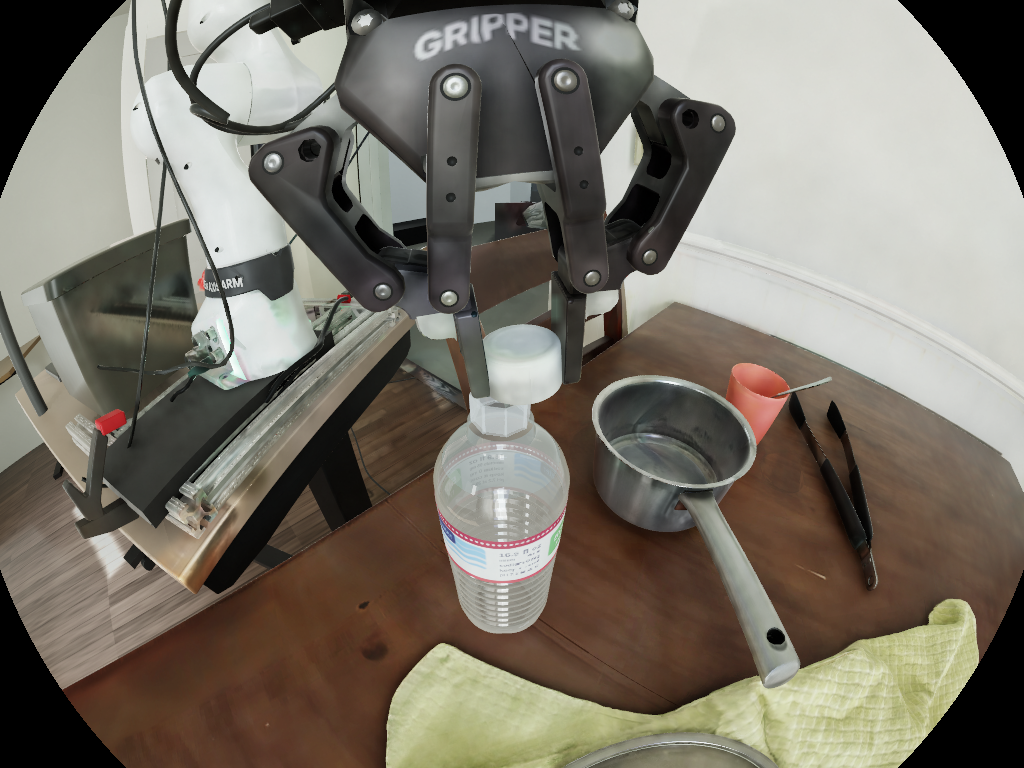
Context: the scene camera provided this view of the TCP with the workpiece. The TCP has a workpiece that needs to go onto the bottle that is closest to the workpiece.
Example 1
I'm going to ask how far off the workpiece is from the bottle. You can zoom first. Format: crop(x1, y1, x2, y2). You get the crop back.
crop(430, 260, 600, 430)
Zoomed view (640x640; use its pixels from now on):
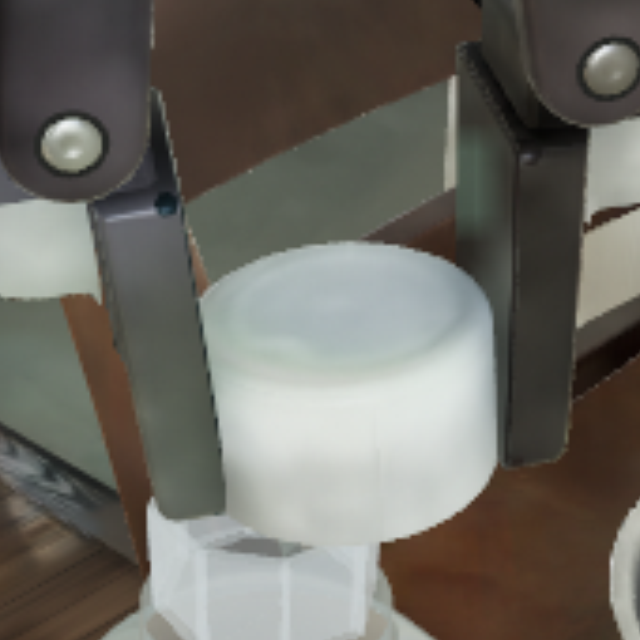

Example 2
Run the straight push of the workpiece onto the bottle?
Not yet. Swing the workpiece's upper end 5 degrees to the right and 3 degrees away from the viewer, pivoting on its lower end. Move the workpiece 8.3 mm to the left and 1.5 mm away from the viewer. Then slide it straight on.

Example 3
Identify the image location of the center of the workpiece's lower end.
(348, 453)

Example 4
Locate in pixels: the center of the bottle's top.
(266, 496)

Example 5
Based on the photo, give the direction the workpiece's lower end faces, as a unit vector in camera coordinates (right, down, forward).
[0.08, 0.80, 0.59]

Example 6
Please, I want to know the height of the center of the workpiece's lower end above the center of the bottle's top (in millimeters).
6.4

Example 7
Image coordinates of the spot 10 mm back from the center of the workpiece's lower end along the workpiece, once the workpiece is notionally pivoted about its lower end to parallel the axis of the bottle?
(351, 366)

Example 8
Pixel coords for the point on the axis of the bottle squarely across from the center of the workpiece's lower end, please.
(266, 443)

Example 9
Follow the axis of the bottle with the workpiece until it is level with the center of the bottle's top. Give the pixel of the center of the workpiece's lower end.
(346, 505)
